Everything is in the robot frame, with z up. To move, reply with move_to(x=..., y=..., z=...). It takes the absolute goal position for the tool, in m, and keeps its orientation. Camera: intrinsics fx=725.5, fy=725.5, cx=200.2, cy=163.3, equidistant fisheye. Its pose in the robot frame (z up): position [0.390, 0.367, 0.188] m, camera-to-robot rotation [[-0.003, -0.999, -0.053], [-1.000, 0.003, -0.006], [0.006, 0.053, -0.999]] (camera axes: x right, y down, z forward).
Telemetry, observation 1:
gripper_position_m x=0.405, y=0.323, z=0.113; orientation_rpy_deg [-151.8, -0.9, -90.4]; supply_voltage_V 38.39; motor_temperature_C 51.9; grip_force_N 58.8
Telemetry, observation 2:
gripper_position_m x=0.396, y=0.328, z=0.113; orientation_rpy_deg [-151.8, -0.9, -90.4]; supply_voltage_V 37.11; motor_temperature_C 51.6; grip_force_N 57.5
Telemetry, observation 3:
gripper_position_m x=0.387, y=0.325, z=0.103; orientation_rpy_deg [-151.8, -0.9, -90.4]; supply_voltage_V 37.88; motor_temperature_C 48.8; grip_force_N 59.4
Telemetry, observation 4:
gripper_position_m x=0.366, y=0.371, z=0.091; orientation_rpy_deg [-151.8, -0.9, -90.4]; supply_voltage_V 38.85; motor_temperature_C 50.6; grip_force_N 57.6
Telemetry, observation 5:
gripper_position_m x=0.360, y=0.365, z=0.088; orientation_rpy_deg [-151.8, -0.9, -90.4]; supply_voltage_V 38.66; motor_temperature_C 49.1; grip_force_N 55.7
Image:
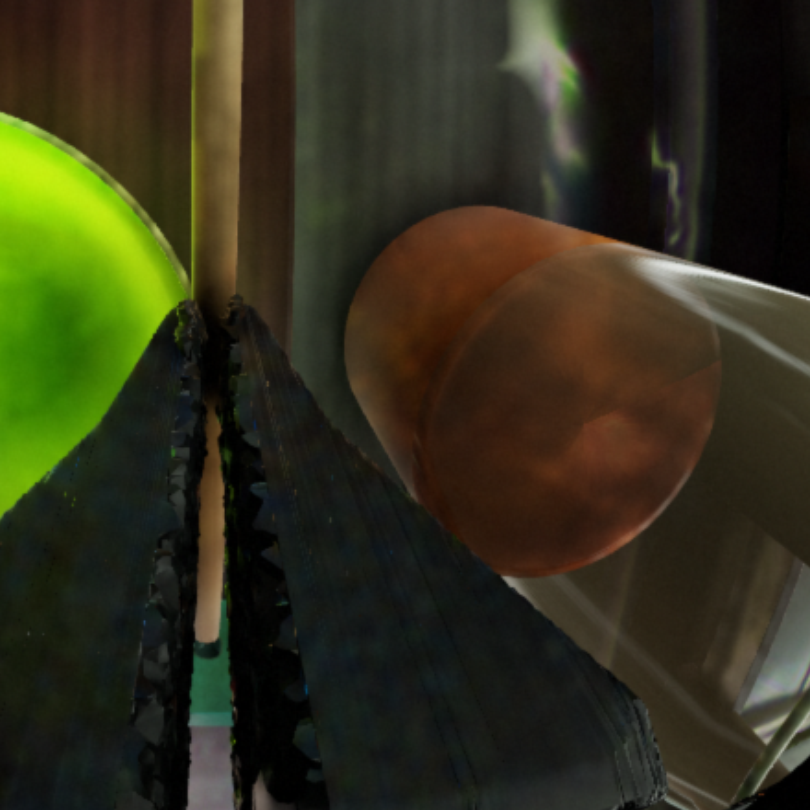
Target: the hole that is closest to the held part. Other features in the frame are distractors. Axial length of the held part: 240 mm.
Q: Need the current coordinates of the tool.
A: x=0.360, y=0.365, z=0.088
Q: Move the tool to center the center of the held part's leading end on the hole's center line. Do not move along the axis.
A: move_to(x=0.362, y=0.364, z=0.085)
